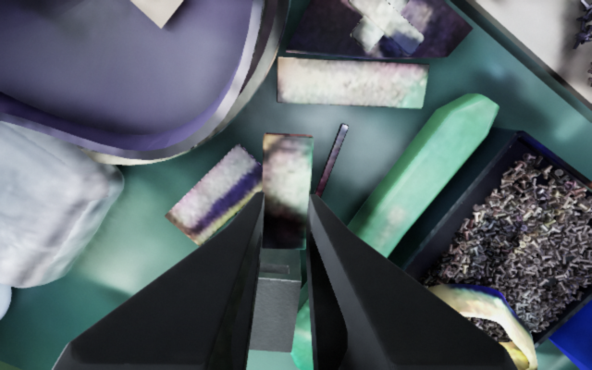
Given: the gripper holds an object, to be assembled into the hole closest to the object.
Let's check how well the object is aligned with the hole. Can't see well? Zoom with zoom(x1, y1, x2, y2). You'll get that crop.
zoom(150, 100, 360, 310)
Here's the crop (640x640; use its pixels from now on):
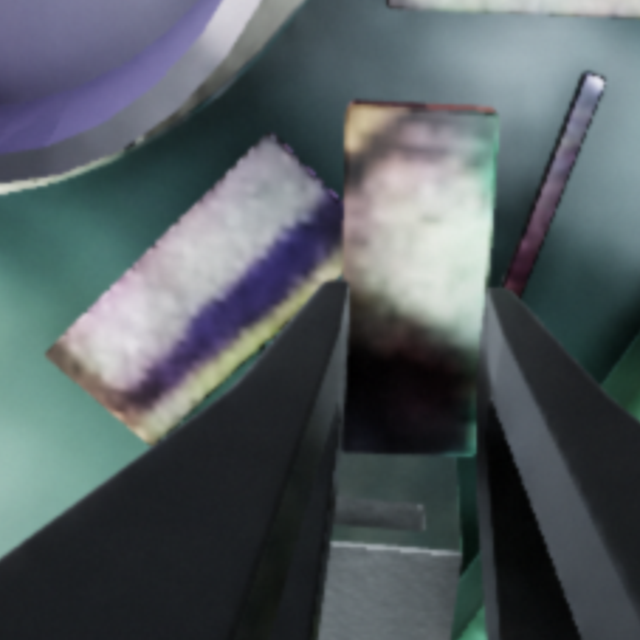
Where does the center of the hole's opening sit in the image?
(359, 512)
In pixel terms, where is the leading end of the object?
(408, 445)
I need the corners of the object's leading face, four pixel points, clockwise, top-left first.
(342, 433), (473, 437), (476, 458), (339, 454)
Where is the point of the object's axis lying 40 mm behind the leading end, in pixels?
(420, 162)
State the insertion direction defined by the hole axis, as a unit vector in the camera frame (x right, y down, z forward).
[-0.11, 0.95, 0.30]
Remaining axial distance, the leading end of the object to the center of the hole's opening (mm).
15 mm
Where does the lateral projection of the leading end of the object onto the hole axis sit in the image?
(368, 425)
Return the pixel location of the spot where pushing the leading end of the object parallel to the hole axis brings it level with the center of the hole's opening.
(398, 534)
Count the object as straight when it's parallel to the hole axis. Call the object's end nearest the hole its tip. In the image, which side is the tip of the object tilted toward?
Right
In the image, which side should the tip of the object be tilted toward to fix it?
Left
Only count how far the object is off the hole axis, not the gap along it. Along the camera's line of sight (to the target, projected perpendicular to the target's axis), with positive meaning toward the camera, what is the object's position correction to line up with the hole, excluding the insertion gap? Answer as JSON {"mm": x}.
{"mm": -5}
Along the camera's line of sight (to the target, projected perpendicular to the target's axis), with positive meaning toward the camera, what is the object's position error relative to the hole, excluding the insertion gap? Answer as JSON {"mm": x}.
{"mm": 5}
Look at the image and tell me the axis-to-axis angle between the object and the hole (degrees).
3°
